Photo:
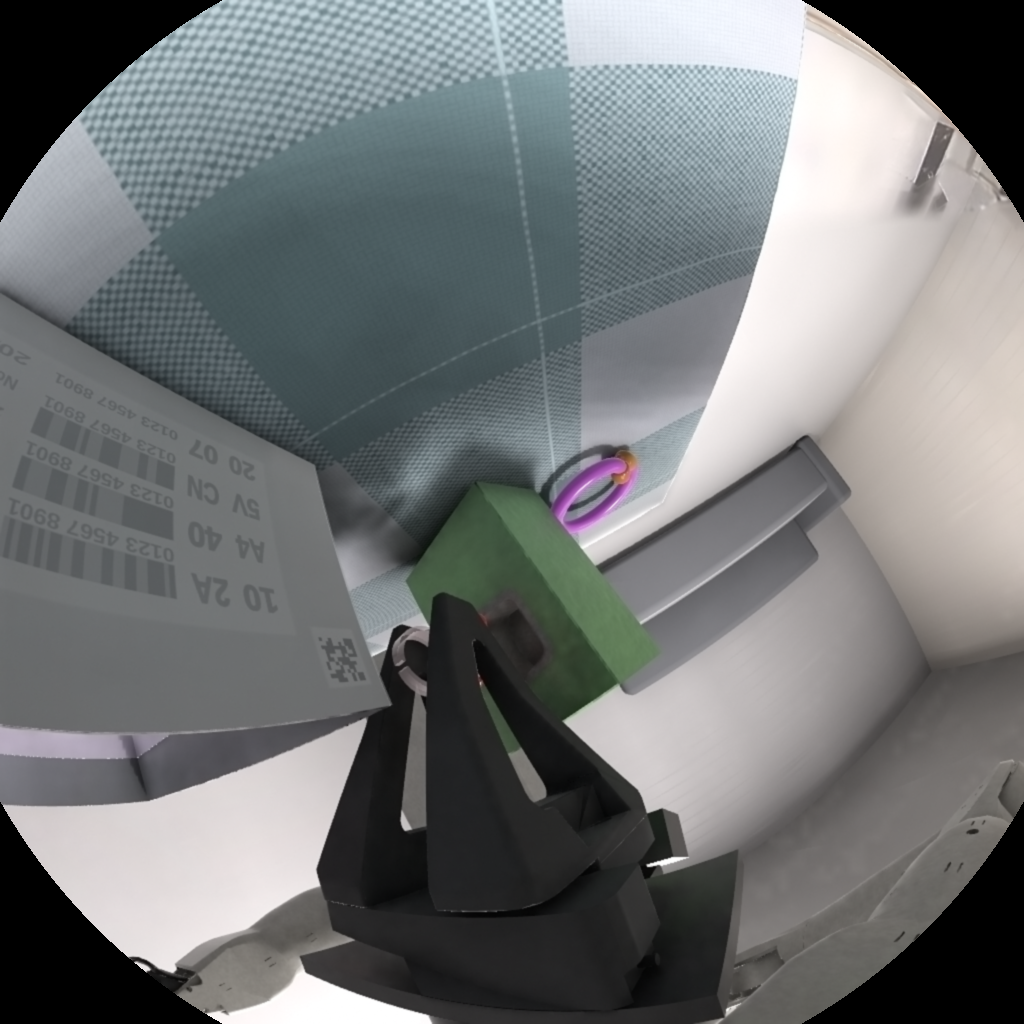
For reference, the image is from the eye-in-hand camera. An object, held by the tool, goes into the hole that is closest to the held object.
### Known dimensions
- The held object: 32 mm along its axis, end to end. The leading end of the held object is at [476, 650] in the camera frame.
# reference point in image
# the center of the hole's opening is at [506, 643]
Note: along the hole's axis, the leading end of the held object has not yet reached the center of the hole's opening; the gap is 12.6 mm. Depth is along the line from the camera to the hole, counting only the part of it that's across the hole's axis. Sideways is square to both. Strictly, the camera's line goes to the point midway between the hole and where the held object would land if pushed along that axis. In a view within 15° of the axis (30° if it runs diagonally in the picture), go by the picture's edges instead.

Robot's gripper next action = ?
Tilt the object's tail end 7 degrees further from the camera, pivoting on its leading end. Then push it straight in.
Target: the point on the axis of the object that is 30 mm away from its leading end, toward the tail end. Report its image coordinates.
[405, 665]
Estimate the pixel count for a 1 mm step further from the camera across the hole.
2.2
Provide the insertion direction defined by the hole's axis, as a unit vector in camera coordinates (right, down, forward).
[0.64, 0.05, 0.77]
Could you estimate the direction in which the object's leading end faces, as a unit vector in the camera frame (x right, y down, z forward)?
[0.55, 0.13, 0.83]
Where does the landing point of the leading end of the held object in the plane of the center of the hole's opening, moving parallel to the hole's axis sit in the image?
[502, 642]
